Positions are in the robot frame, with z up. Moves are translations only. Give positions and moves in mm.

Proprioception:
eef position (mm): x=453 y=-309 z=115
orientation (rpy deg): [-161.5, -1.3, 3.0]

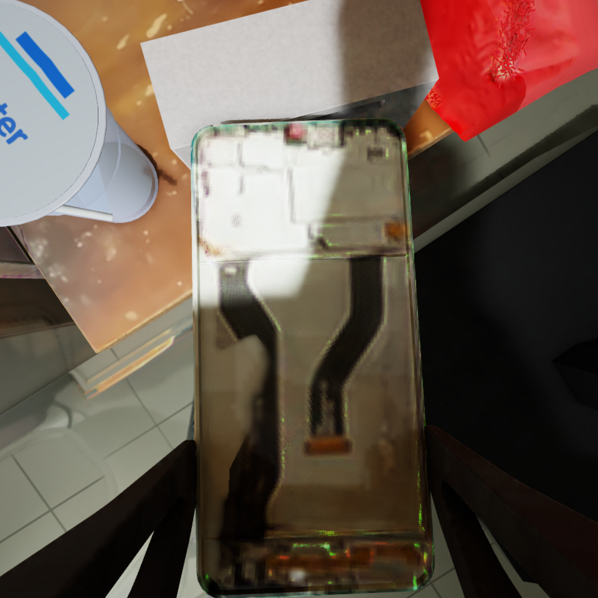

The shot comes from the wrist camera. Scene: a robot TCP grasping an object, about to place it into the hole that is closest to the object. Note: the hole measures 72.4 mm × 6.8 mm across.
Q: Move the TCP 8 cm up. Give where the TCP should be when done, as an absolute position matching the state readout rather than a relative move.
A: x=453 y=-309 z=195
